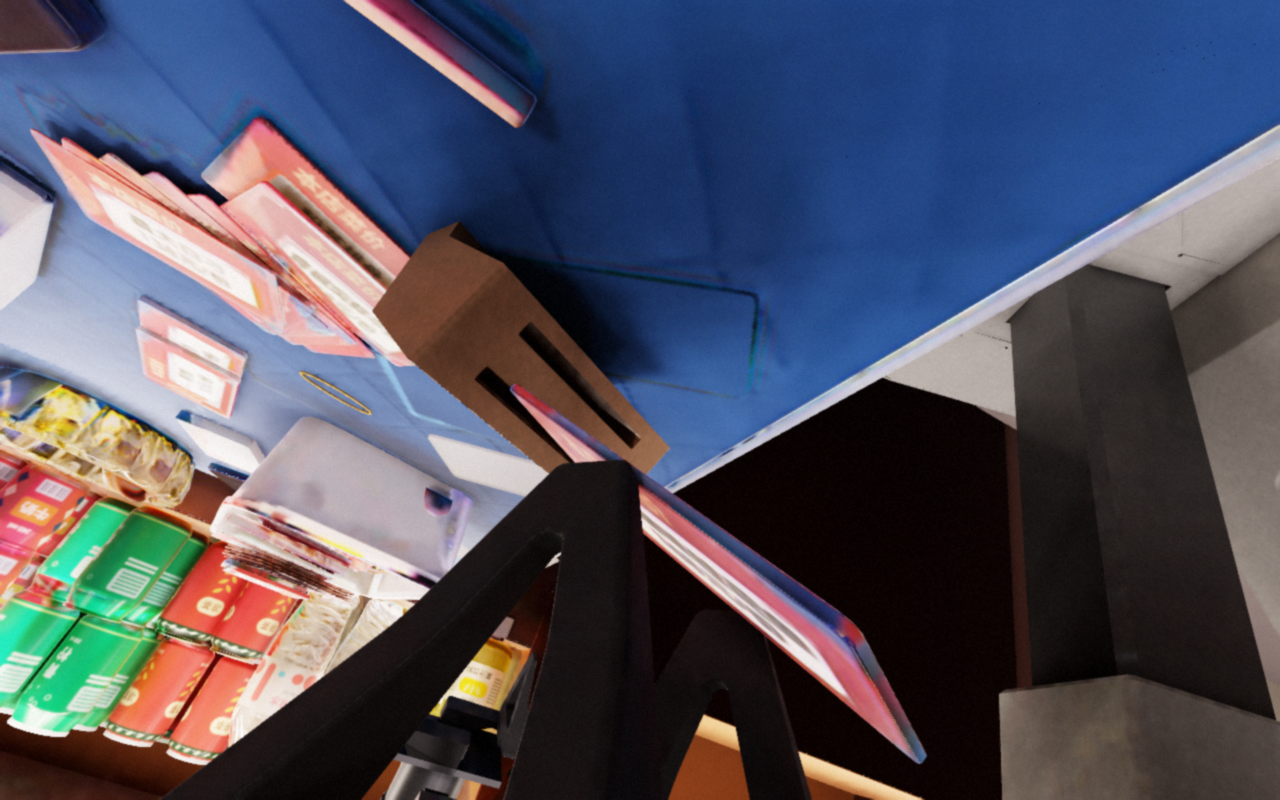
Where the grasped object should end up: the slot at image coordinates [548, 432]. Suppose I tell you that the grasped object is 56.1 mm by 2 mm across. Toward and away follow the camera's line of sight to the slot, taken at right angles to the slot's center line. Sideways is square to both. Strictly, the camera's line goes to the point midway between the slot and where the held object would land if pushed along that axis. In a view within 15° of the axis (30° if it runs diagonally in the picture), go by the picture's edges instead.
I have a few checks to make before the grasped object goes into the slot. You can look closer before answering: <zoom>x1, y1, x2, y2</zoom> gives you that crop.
<zoom>210, 90, 920, 800</zoom>
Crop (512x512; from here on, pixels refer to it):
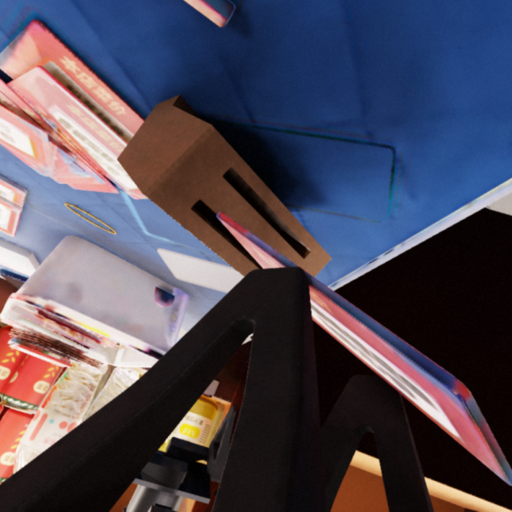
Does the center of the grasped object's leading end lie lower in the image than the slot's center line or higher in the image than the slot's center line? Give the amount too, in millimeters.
0 mm
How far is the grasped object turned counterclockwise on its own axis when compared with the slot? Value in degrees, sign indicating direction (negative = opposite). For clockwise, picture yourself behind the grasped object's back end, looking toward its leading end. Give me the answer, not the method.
-5.0
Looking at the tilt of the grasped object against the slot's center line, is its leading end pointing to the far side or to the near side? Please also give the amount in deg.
0.3° to the near side
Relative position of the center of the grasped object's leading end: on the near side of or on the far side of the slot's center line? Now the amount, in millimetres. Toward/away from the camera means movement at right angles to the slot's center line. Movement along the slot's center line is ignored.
9 mm to the near side
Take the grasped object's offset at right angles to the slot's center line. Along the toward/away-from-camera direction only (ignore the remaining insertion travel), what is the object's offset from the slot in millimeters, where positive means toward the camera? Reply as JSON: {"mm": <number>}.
{"mm": 9}
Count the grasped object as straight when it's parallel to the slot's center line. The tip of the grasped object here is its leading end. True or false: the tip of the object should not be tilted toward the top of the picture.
False
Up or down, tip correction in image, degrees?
Up 3.4°
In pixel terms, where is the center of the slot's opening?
(243, 247)
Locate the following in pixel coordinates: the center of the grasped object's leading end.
(263, 264)
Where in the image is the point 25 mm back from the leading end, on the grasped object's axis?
(303, 296)
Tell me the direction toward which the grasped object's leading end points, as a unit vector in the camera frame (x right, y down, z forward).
[-0.58, -0.32, 0.75]
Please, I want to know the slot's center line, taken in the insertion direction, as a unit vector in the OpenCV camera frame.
[-0.54, -0.36, 0.76]
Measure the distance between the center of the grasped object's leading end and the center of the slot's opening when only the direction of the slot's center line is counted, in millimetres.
28
